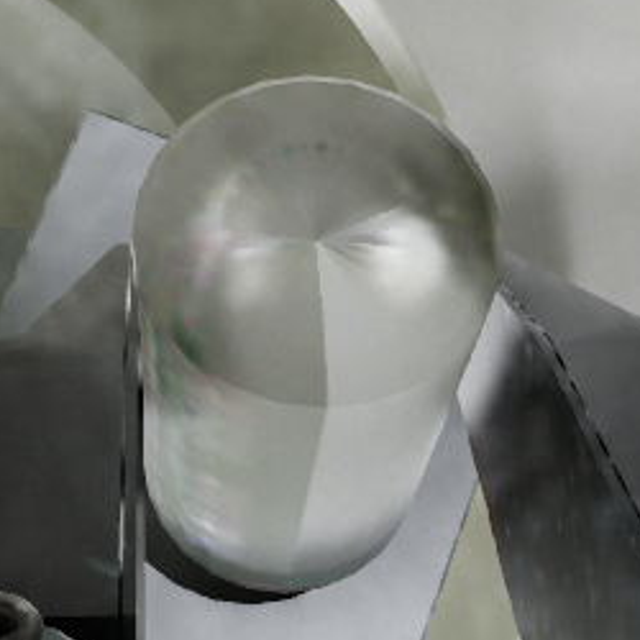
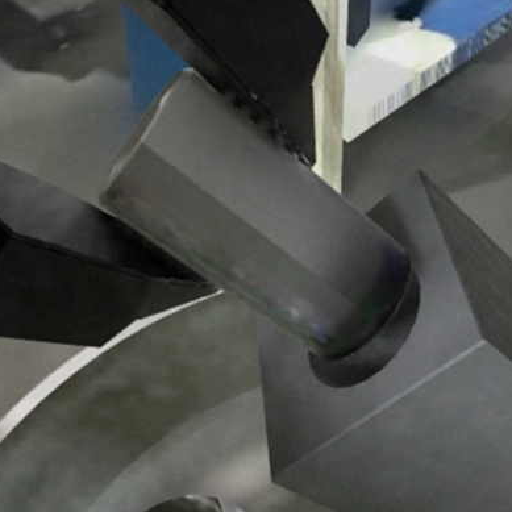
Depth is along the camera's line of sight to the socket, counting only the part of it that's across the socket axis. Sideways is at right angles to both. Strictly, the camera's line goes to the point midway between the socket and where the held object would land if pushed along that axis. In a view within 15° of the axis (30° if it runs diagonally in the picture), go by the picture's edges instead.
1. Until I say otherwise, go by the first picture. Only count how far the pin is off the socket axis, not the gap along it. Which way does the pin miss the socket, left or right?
right
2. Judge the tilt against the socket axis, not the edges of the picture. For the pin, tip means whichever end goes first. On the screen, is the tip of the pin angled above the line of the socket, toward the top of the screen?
No
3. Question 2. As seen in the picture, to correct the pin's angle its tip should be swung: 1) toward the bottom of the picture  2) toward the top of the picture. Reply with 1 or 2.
2
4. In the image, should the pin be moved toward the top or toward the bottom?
Top
